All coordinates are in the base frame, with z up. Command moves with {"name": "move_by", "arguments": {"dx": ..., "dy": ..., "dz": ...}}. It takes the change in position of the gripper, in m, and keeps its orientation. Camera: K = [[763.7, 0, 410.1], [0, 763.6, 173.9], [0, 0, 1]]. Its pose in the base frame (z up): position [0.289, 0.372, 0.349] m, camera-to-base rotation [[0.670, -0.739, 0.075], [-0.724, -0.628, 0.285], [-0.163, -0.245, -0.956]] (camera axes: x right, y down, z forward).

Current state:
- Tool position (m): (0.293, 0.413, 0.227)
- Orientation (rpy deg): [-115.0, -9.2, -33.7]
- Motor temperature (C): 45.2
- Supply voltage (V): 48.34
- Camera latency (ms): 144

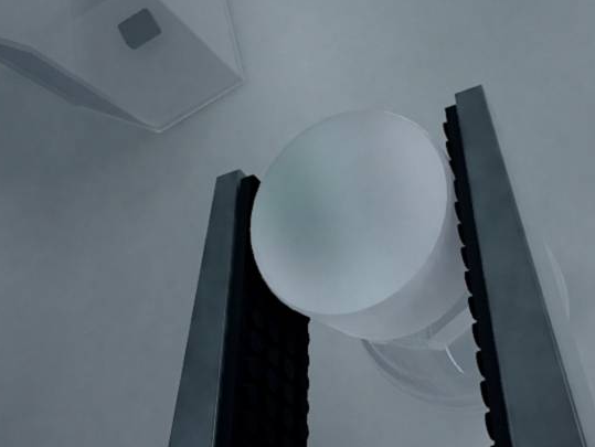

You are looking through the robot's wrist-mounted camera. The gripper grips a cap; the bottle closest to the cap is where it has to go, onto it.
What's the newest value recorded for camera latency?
144 ms
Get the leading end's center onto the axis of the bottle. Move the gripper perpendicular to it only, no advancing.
{"name": "move_by", "arguments": {"dx": -0.002, "dy": -0.004, "dz": 0.000}}
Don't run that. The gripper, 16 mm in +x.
{"name": "move_by", "arguments": {"dx": 0.016, "dy": 0.000, "dz": 0.000}}
